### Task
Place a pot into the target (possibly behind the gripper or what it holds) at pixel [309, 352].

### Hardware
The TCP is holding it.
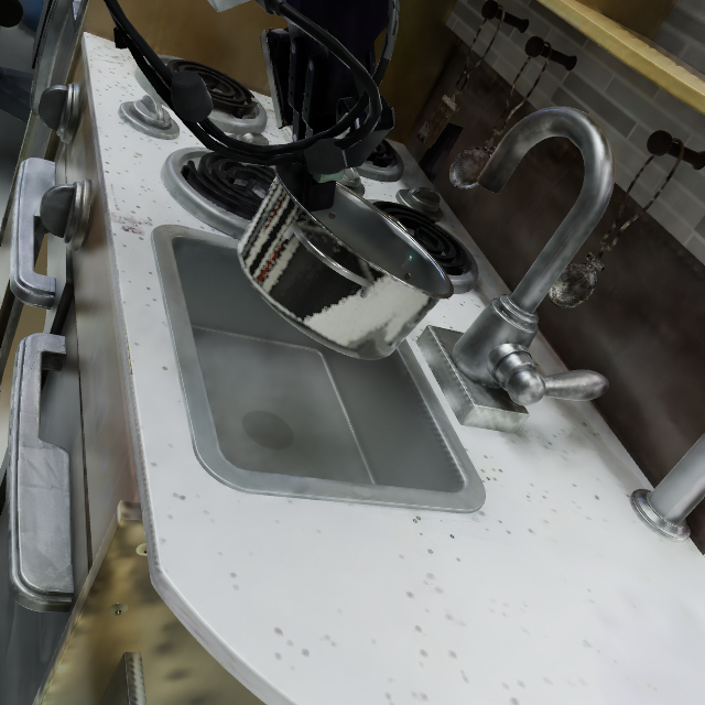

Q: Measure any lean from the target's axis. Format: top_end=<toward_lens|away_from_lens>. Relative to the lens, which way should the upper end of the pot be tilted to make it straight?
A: top_end=toward_lens
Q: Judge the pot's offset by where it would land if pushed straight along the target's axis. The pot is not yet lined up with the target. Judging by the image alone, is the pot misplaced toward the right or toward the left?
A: Toward the left
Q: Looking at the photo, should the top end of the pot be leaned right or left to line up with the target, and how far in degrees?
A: Left, 8°
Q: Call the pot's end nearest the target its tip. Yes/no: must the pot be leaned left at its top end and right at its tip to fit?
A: yes
